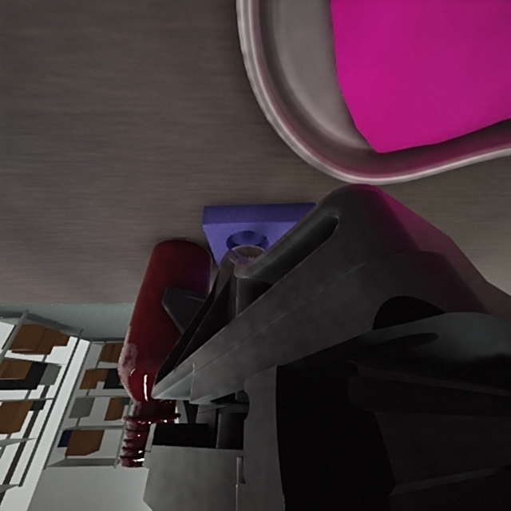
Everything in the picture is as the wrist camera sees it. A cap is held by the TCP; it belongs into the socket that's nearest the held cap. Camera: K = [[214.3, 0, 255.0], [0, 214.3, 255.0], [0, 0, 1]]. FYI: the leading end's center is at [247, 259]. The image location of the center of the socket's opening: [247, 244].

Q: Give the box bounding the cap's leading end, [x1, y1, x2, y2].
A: [225, 244, 269, 272]

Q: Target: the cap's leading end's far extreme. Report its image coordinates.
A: [247, 272]

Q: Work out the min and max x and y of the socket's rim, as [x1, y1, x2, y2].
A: [226, 230, 268, 255]

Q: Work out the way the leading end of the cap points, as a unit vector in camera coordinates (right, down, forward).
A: [-0.04, -0.77, 0.64]

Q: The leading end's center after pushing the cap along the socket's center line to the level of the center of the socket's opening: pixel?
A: [247, 243]

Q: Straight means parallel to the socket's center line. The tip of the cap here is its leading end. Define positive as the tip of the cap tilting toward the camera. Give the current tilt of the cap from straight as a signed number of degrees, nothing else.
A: -8.2

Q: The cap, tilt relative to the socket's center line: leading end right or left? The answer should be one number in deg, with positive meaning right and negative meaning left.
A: -1.1

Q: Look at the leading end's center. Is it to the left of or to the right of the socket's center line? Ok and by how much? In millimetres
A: 0 mm

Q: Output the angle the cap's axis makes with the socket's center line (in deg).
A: 8.3

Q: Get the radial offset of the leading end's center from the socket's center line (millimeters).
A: 1
